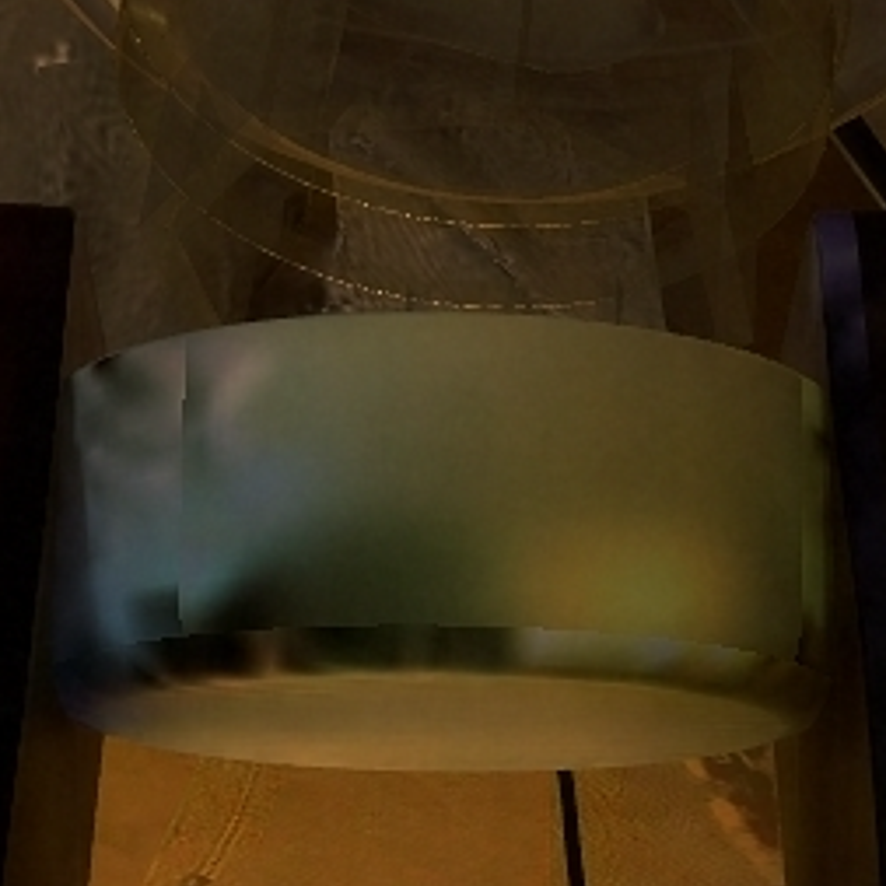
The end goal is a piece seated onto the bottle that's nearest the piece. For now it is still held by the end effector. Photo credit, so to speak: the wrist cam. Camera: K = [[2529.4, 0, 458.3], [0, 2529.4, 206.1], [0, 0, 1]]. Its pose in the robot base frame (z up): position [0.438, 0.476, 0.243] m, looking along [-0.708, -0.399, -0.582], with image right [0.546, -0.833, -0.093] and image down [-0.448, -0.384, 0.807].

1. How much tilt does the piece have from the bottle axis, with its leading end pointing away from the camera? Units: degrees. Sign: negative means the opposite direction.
-16
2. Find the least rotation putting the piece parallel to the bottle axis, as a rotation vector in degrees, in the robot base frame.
[-13, 11, 0]
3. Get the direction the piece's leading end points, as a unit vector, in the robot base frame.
[0.19, 0.22, -0.96]
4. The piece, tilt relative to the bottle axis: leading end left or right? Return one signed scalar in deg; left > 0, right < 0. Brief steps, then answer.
Leading end at (443, 425)
10 mm back along its center line: (439, 699)
If it were straight, that would be at (415, 674)
The difference has a component of 27.3 px right
At about 28.61 px/mm, that's 27.3 / 28.61 = 1.0 mm
Its rear end leans asin(1.0 / 10) = 6° that way, so its leading end points left
Answer: 6
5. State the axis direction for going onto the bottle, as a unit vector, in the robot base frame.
[0.00, 0.00, -1.00]
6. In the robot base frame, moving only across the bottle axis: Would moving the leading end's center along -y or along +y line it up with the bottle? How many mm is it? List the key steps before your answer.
Move right ≈ -0.3 mm, along [0.49, -0.87, 0.00]
Move farther from the camera ≈ 0.0 mm, along [-0.87, -0.49, 0.00]
y: -0.3 × -0.87 + 0.0 × -0.49 = 0.3 mm
Answer: +y, 0.3 mm
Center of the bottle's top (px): (450, 285)
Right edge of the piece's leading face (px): (838, 433)
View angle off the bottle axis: 56 deg
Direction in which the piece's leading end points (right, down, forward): [0.01, -0.94, 0.33]
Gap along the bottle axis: 6.2 mm
